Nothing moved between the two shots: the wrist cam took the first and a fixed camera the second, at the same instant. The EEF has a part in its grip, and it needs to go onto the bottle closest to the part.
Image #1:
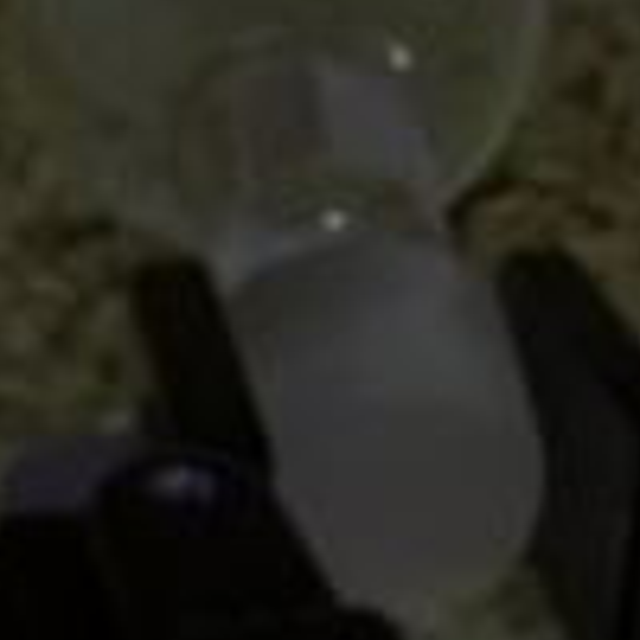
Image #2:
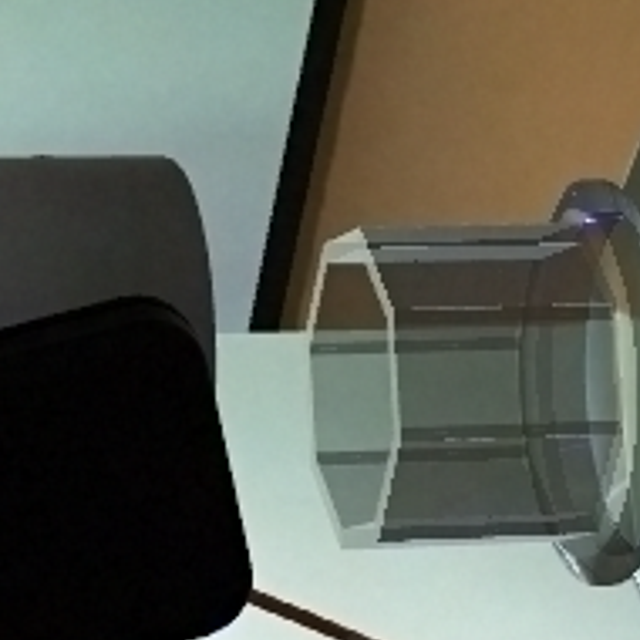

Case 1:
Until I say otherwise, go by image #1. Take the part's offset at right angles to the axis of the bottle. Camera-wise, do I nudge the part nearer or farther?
nearer
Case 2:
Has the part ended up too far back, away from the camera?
Yes
